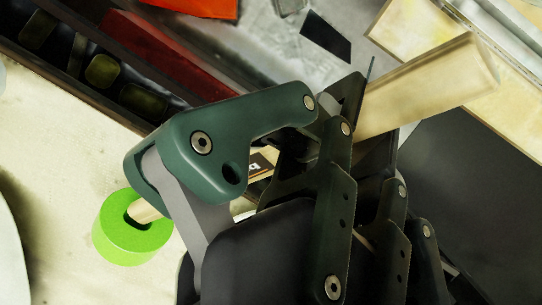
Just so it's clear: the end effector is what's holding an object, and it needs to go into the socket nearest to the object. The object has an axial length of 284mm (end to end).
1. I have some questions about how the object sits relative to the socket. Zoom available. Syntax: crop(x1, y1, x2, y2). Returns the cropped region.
crop(80, 160, 180, 260)
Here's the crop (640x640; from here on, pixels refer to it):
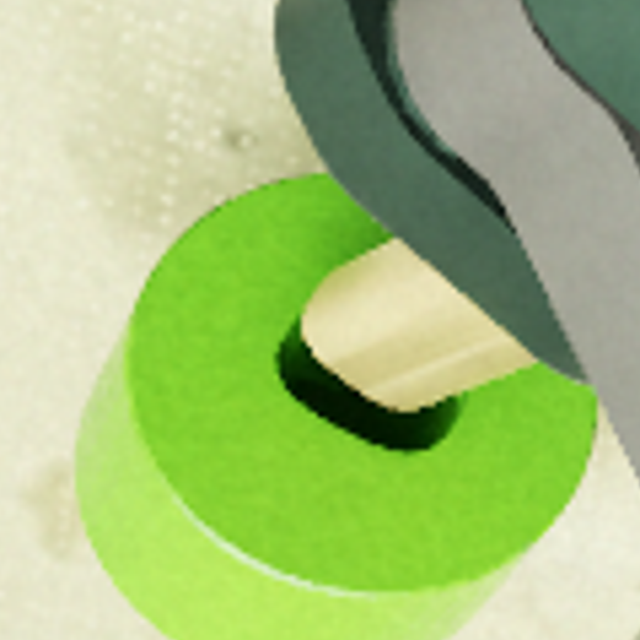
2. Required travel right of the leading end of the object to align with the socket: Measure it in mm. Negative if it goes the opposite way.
2
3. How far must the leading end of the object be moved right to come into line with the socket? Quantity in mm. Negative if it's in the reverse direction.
2
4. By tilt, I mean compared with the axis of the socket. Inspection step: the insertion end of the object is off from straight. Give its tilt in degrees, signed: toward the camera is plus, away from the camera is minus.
-10.0°
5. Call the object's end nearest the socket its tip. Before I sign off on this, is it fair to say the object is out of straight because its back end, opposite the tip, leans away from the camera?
No
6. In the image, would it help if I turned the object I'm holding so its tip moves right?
Yes
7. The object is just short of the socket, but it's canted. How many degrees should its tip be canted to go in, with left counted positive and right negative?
-14.6°
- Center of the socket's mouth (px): (375, 372)
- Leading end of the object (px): (380, 337)
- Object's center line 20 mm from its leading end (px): (446, 308)
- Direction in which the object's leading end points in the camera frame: [-0.67, 0.30, 0.68]
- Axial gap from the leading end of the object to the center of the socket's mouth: 5 mm
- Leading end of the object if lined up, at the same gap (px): (387, 354)
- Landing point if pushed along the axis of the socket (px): (368, 356)
